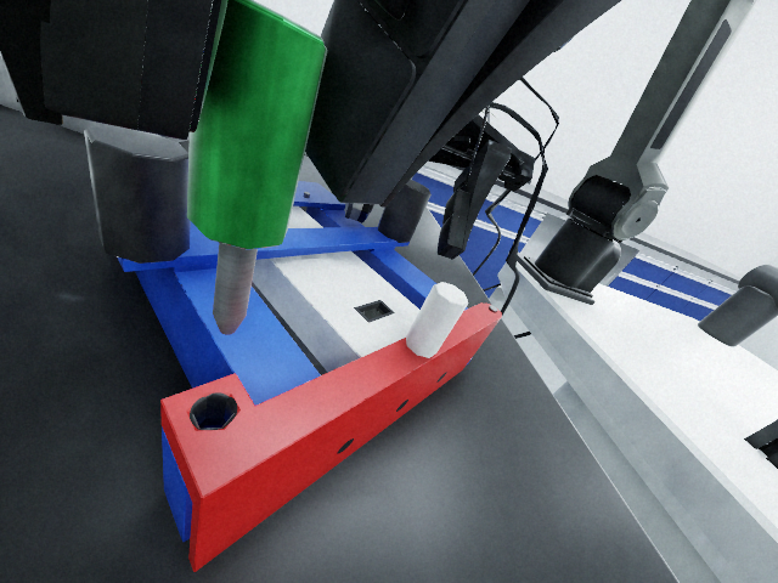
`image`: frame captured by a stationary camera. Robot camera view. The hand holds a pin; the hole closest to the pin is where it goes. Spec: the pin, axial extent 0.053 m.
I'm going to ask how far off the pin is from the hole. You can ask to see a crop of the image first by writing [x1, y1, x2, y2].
[80, 140, 390, 450]
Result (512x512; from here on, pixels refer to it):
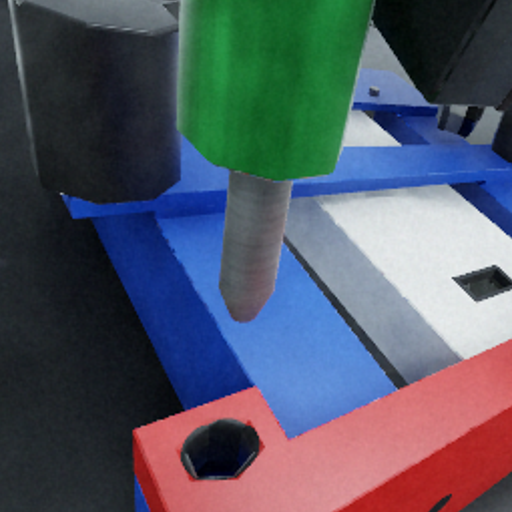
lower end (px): [243, 315]
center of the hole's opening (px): [221, 447]
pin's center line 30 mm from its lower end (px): [273, 91]
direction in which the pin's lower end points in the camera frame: [-0.37, 0.78, 0.51]
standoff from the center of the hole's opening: 19 mm
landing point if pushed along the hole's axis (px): [231, 412]
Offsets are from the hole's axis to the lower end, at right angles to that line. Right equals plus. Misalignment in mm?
1 mm
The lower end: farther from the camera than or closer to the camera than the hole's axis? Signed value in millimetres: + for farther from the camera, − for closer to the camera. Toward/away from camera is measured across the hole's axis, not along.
6
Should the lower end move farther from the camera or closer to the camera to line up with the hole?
closer
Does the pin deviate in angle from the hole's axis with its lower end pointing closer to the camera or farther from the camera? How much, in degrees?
farther, 1 deg
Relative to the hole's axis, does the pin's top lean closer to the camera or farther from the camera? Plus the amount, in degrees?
closer, 1 deg
